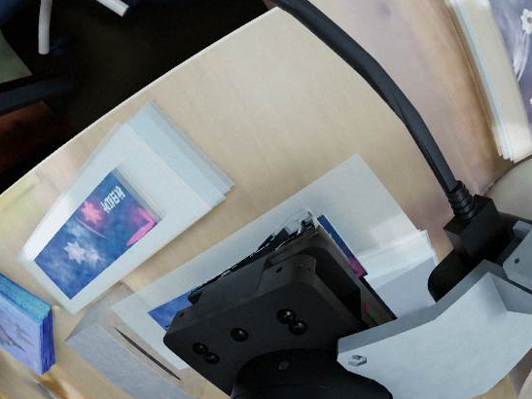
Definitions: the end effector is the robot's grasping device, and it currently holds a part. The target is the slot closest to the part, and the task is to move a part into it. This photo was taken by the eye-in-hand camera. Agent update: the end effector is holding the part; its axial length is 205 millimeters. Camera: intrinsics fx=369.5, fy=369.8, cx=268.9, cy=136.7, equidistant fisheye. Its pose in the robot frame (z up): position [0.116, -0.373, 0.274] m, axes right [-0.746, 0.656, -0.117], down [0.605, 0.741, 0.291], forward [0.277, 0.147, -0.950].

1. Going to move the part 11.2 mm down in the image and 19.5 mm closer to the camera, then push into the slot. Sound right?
No. That move goes the wrong way. Tilt the part's rear end 3° up in the image and 2° closer to the camera, pivoting on its leading end. Shift the part 11.2 mm down in the image and 19.5 mm farther from the camera. Then push it straight in.
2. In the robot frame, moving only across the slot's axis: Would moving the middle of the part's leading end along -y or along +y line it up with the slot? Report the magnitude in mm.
+y, 19.1 mm
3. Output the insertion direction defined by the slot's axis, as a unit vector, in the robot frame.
[1.00, 0.00, 0.00]
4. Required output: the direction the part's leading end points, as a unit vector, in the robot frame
[1.00, -0.07, 0.01]
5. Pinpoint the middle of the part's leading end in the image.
[144, 340]
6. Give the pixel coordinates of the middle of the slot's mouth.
[147, 355]
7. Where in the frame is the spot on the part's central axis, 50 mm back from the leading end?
[190, 321]
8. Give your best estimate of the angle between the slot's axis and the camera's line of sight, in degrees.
39°
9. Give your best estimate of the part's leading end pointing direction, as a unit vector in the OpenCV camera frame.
[-0.79, 0.56, 0.26]
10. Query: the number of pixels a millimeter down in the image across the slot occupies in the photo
1.2
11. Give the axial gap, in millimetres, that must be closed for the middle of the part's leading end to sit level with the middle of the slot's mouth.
29.2 mm
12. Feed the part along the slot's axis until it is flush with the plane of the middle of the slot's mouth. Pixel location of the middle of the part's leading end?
[124, 350]
